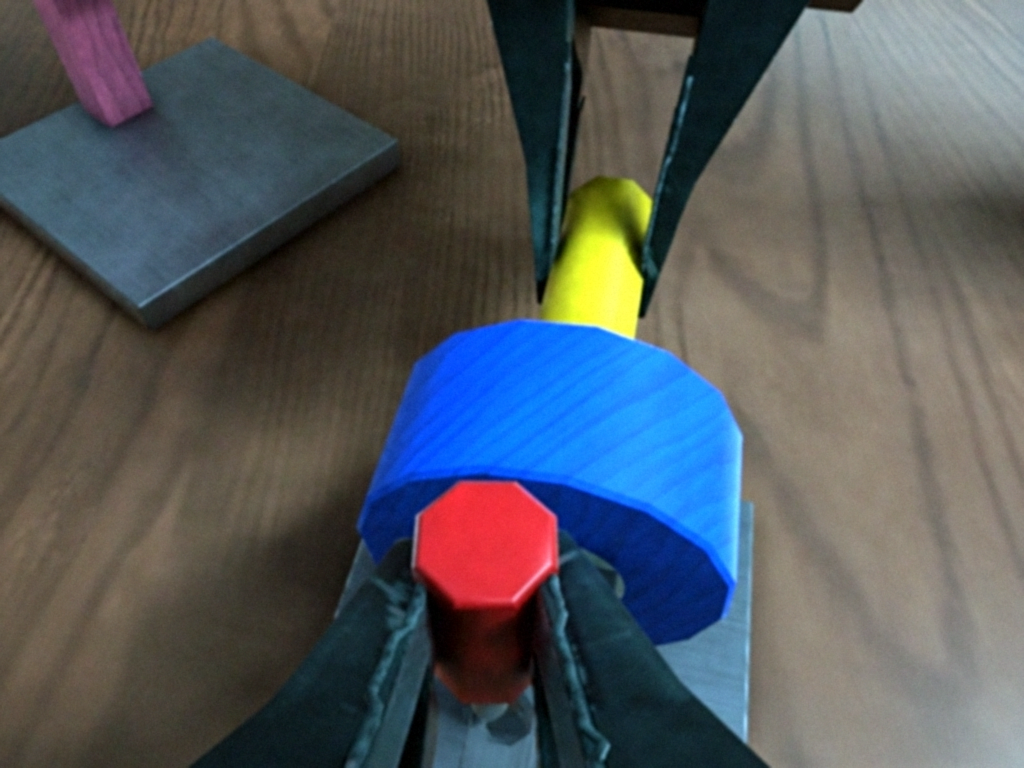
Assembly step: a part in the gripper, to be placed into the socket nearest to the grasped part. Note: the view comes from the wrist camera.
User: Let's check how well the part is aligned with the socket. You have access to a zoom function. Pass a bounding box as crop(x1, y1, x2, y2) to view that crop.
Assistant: crop(410, 628, 550, 768)
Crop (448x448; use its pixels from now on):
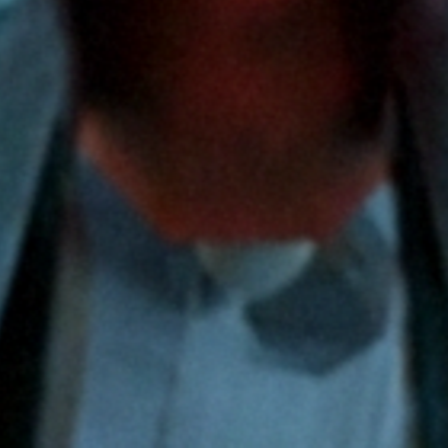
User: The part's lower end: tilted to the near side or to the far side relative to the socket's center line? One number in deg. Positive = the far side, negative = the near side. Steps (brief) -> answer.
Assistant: If it were straight, the part would be seen about 15° from end-on
It's seen about 17° from end-on
Its back end leans 17 - 15 = 2° to the far side, so its lower end points to the near side
So: -2
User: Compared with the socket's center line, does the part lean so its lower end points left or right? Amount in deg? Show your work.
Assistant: Lower end at (255, 273)
30 mm back along its center line: (249, 36)
If it were straight, that would be at (243, 61)
The difference has a component of 6.7 px right
At about 24.75 px/mm, that's 6.7 / 24.75 = 0.3 mm
Its back end leans asin(0.3 / 30) = 1° that way, so its lower end points left
So: Left, 1 deg
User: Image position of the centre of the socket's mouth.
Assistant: (305, 277)
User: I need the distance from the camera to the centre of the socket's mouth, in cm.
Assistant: 14.0 cm
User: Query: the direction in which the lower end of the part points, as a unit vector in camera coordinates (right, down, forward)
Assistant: [-0.01, 0.64, 0.77]
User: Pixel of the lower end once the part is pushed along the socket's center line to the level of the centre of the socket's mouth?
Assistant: (256, 285)
